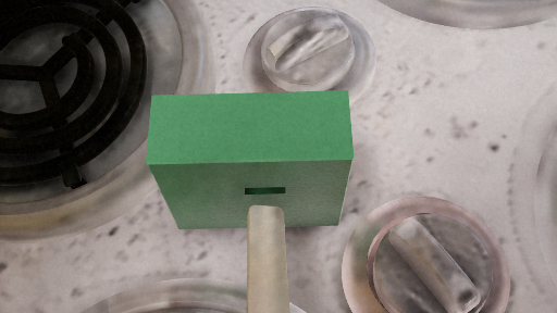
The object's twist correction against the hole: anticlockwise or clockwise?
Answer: The twist correction is anticlockwise.
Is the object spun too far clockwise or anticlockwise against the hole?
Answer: clockwise
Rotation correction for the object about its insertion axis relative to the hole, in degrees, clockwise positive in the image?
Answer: -10
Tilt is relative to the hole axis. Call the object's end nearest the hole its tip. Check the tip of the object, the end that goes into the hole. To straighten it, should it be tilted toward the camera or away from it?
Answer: Toward the camera
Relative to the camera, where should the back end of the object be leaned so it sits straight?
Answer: Away from the camera
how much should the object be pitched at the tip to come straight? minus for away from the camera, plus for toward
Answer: +5°
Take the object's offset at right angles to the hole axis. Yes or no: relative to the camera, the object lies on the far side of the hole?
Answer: No
